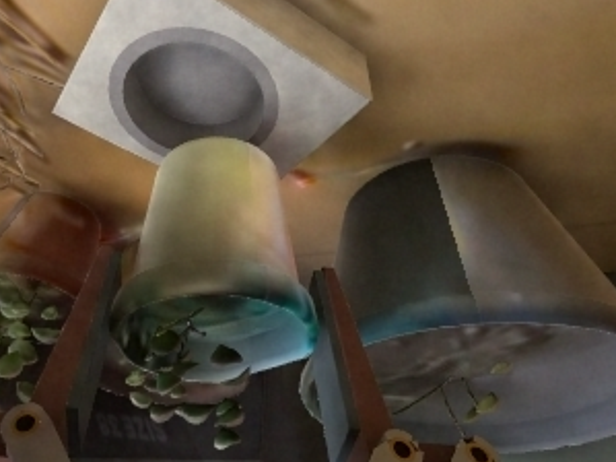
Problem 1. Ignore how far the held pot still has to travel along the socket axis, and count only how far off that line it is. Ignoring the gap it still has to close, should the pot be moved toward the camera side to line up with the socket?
Yes
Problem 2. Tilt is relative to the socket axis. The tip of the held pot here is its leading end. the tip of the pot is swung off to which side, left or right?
left
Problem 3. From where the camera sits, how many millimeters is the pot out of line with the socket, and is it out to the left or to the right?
15.2 mm, to the right
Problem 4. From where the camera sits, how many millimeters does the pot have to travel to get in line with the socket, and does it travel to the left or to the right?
15.2 mm, to the left
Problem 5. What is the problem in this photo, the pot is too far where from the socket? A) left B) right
B
